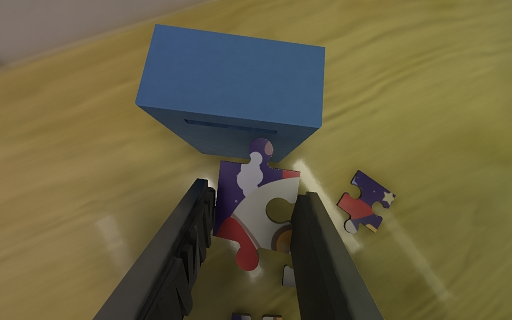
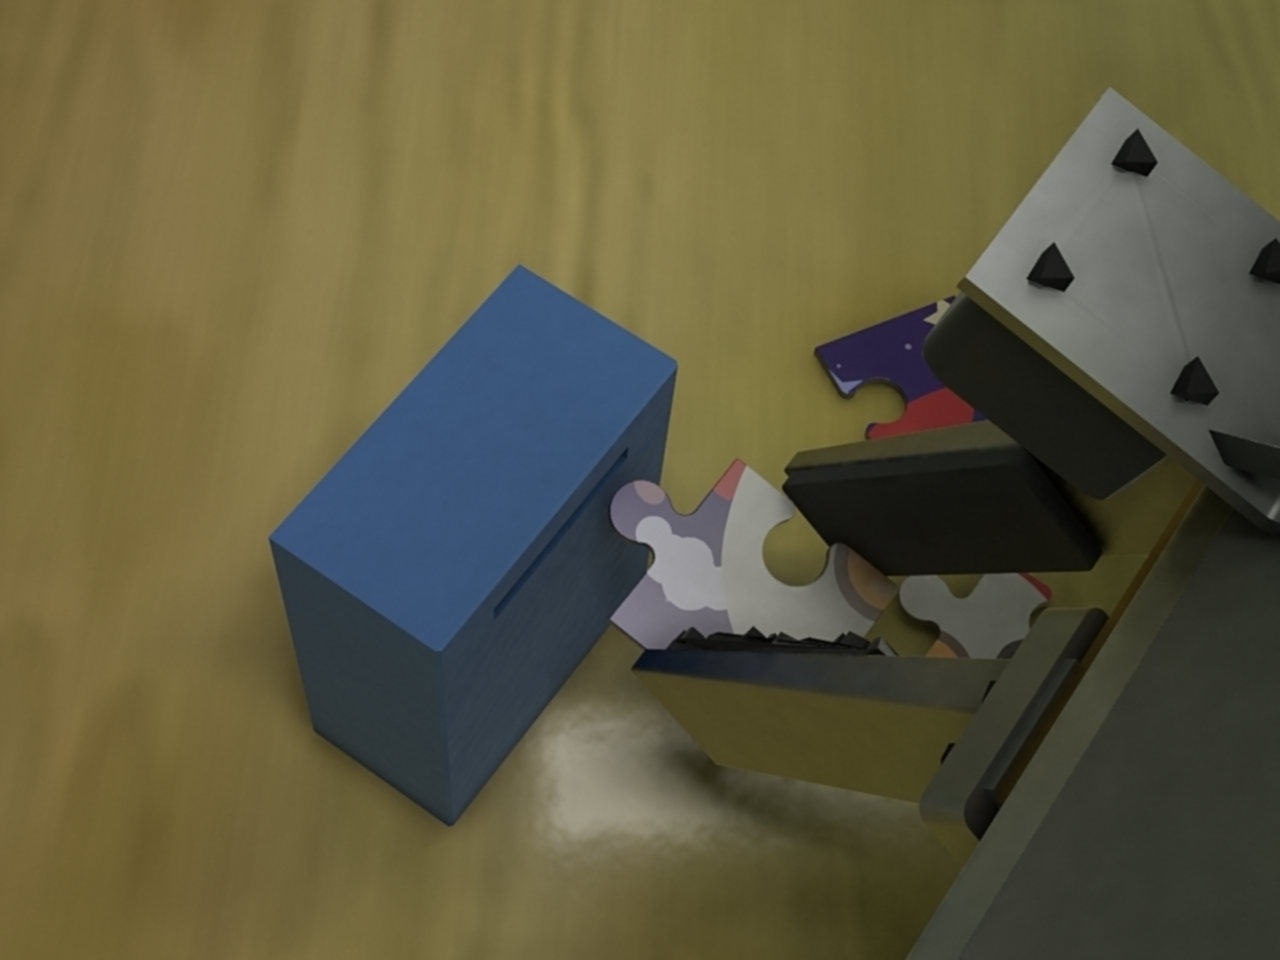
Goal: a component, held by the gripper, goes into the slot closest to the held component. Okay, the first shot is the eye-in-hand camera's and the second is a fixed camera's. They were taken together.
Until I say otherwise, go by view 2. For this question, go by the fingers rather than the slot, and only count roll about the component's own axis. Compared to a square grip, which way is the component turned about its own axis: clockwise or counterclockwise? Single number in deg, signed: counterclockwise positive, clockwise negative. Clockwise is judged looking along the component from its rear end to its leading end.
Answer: 12

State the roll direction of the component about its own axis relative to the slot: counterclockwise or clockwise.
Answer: Counterclockwise

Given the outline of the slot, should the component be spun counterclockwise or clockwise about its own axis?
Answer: Clockwise

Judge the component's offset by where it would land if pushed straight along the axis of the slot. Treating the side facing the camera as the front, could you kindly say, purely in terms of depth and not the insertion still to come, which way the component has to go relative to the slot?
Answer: Toward the front

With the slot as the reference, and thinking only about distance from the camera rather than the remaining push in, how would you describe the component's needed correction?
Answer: Closer to the camera

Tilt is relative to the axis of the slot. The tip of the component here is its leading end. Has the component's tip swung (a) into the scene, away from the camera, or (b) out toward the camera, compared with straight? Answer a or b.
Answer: b

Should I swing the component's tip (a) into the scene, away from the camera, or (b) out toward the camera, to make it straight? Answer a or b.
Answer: a

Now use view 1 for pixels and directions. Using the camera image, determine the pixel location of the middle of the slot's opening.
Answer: (231, 127)

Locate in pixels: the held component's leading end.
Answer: (262, 137)

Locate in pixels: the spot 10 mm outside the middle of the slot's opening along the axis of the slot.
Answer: (227, 155)

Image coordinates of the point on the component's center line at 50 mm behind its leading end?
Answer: (246, 265)

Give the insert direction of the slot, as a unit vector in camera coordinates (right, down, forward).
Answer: [0.11, -0.98, 0.17]

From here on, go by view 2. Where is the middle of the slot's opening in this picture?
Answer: (562, 531)

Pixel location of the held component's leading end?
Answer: (615, 492)

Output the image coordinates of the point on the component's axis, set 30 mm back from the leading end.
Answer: (779, 623)

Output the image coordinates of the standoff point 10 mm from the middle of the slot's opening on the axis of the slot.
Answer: (621, 570)

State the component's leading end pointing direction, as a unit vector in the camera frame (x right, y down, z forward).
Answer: [-0.78, -0.62, 0.02]

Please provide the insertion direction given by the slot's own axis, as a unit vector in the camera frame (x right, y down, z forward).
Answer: [-0.82, -0.52, 0.23]

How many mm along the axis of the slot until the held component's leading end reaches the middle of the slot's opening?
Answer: 1.3 mm

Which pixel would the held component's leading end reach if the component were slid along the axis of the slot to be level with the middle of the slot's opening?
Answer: (607, 487)

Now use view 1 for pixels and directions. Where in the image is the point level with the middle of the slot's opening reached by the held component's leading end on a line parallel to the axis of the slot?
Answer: (262, 134)

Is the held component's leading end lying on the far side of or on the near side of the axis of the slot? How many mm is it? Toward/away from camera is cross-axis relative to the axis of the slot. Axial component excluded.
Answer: Far side, 3.2 mm

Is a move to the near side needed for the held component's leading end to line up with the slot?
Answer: Yes
